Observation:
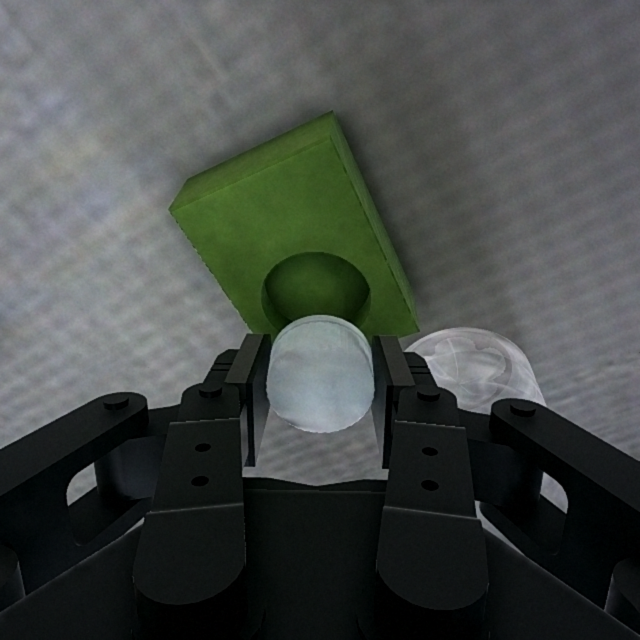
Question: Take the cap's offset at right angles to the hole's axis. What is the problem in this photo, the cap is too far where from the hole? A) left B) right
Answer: B
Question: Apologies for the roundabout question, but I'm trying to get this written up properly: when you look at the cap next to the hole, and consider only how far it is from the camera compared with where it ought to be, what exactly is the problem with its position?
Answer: It's too far from the camera
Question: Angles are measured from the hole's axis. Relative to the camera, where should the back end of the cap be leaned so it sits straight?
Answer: Away from the camera
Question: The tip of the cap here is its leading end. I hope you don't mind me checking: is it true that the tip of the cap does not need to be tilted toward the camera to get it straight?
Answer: No
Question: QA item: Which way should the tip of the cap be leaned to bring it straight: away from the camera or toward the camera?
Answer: The tip should be leaned 8° toward the camera.
